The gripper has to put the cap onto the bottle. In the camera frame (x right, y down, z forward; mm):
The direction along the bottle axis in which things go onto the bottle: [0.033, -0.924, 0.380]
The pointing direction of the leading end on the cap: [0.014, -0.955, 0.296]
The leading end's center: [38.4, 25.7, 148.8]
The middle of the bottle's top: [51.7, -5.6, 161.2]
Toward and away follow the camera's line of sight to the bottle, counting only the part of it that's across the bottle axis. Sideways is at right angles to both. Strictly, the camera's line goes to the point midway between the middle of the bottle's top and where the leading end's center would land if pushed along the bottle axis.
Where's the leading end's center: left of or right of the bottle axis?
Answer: Left
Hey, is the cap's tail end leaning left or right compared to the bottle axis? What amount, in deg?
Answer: 0.4° left
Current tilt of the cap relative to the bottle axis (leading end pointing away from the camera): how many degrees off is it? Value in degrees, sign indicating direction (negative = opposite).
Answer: -5.2
